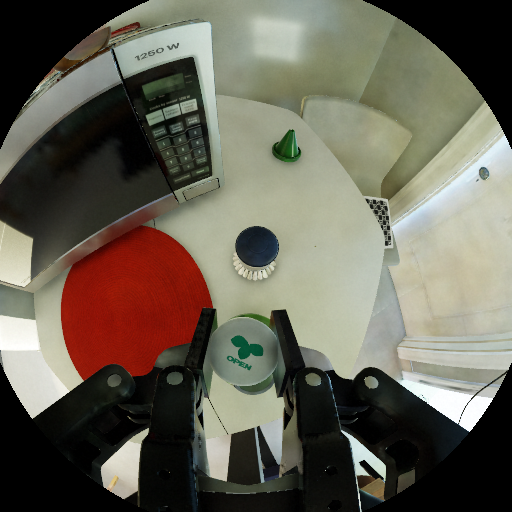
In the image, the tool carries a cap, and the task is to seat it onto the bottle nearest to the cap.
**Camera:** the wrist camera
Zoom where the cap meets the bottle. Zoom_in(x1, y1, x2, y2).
zoom_in(160, 270, 330, 440)
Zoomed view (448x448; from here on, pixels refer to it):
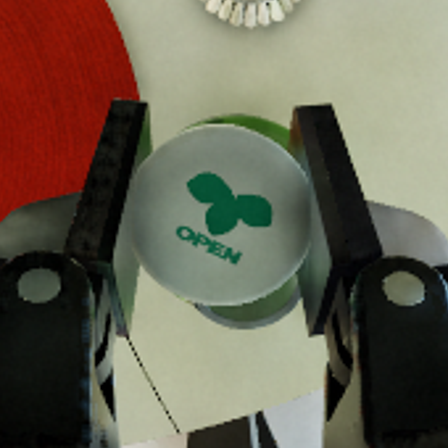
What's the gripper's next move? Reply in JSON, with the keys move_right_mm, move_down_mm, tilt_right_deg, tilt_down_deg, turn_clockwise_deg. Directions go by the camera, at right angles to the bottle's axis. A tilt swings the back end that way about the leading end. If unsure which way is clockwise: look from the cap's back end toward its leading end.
{"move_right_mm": 5.3, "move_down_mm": 17.1, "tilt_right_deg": -1, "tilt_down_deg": 0, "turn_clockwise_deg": 0}
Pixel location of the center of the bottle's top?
(246, 276)
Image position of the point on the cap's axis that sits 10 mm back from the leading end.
(219, 212)
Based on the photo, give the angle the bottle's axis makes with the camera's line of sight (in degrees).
19
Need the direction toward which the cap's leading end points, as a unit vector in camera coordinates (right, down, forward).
[-0.08, 0.30, 0.95]
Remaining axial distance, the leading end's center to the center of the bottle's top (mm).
6.8 mm
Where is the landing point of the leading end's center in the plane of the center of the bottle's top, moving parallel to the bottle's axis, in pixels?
(219, 196)
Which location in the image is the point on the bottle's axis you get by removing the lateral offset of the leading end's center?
(247, 287)
